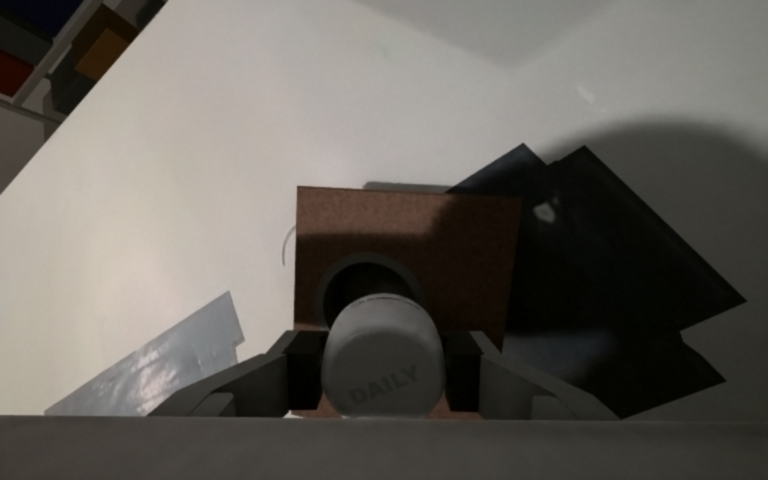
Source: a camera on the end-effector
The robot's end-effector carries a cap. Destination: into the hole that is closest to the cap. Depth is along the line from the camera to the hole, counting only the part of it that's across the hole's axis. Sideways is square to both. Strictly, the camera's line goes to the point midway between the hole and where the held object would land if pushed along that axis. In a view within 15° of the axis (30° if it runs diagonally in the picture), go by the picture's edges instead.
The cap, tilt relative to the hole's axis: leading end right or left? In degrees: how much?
left, 12°
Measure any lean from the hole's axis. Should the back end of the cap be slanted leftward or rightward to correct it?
It should be slanted leftward.
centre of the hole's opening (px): (368, 310)
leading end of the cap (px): (383, 343)
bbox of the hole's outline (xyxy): [323, 262, 417, 356]
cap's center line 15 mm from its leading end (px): (383, 373)
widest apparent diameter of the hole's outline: 98 px
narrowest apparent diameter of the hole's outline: 90 px
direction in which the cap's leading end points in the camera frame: [0.01, -0.19, 0.98]
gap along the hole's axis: 22 mm
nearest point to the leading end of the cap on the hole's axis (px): (353, 332)
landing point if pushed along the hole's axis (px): (393, 318)
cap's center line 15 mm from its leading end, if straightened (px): (374, 368)
